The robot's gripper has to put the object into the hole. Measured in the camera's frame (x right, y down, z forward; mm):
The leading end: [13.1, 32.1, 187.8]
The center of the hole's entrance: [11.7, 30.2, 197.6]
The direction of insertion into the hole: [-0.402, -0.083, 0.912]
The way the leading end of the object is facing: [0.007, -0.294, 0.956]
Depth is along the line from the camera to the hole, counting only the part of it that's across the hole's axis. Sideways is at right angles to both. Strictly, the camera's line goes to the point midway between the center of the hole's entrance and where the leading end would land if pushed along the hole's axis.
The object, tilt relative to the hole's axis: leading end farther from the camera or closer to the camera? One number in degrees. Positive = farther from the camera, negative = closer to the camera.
16

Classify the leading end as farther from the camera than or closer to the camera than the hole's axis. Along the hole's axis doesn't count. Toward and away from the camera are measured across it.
closer

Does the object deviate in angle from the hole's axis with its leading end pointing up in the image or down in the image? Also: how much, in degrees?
22 degrees up

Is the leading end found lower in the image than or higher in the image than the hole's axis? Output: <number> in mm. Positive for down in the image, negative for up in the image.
2.2
